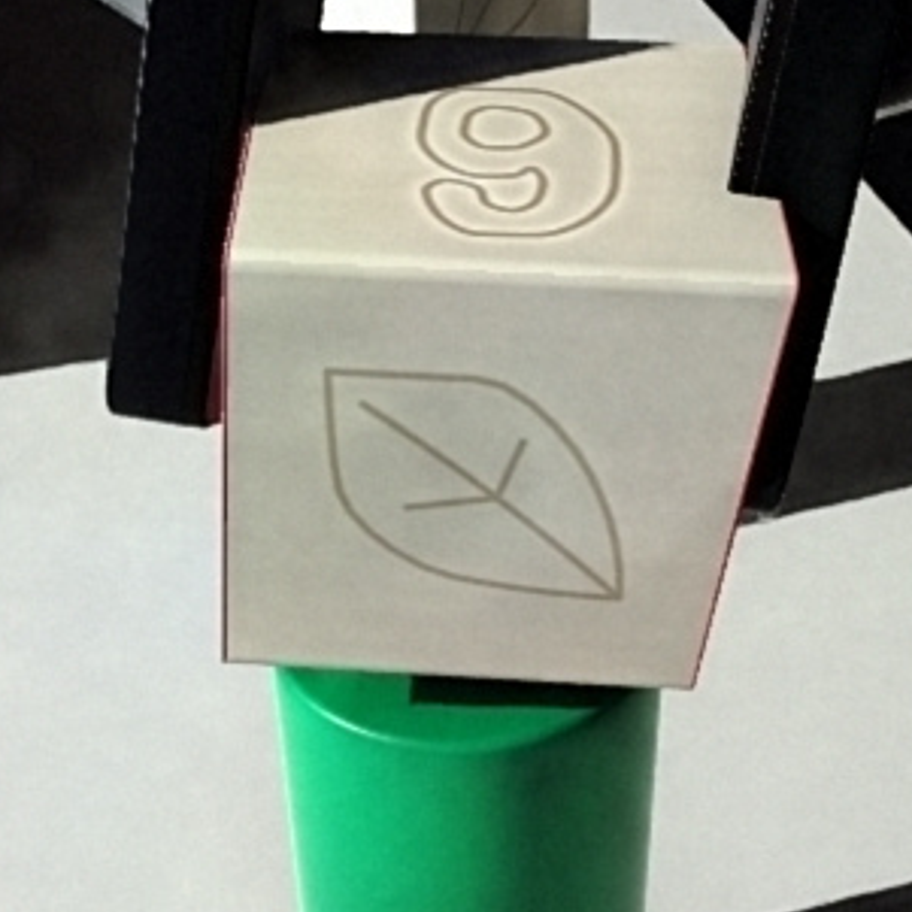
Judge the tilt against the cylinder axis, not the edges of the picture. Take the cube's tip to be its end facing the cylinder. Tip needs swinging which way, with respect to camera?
Toward the camera.

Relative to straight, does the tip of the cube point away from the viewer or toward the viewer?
away

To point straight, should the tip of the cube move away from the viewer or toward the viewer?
toward

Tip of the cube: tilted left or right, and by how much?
Left by 6.4°

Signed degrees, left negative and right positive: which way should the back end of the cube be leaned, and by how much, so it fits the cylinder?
-6.4°

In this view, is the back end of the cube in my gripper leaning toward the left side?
No

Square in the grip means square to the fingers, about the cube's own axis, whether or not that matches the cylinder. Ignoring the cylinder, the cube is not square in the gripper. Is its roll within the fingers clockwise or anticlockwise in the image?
Anticlockwise

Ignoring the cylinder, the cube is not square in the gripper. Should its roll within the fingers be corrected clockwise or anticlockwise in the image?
Clockwise

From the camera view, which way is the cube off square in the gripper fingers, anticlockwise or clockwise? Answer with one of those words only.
anticlockwise
